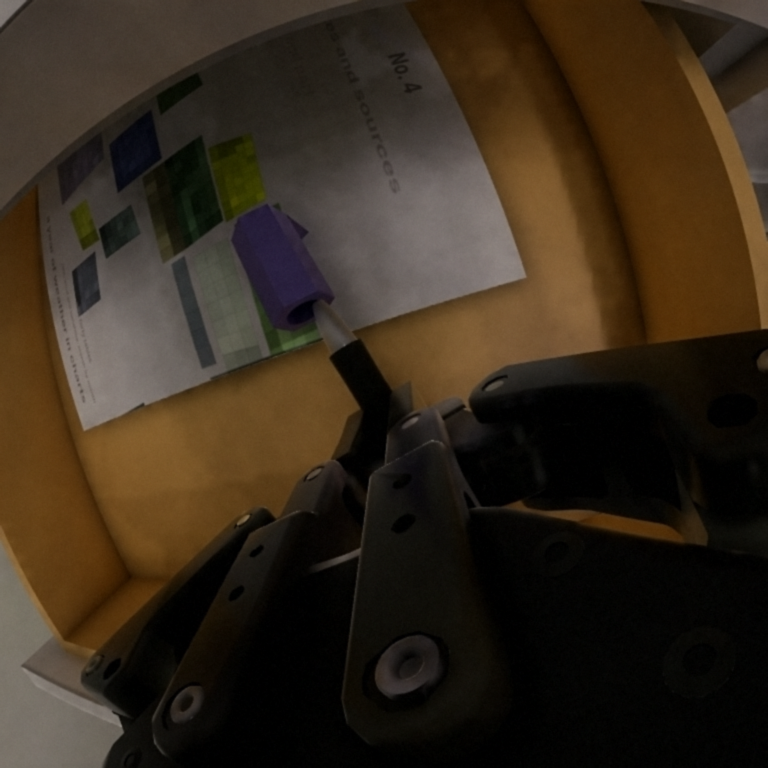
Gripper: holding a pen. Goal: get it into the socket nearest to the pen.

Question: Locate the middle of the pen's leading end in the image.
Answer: [316, 302]
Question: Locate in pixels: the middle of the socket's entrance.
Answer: [304, 312]
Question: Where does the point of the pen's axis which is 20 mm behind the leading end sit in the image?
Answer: [350, 356]
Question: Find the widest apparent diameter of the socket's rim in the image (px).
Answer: 40 px
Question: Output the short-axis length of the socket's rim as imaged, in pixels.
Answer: 17 px
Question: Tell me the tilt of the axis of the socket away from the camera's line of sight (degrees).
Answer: 64°
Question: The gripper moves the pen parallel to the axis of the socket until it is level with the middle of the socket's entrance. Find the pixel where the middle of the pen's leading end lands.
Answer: [315, 298]
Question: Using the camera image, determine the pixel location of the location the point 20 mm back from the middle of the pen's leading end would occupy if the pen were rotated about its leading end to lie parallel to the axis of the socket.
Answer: [347, 354]
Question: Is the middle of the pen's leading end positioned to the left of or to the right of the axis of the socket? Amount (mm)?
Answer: Right, 5.0 mm
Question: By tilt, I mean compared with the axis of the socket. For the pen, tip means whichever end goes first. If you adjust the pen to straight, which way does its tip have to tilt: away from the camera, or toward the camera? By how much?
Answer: Away from the camera, 14 degrees
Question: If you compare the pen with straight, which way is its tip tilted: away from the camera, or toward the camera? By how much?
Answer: Toward the camera, 14 degrees
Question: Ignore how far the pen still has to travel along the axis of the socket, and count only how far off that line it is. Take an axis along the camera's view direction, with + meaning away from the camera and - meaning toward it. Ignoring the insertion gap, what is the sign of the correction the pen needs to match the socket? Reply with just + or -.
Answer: +
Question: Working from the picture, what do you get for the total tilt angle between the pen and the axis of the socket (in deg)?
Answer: 14°
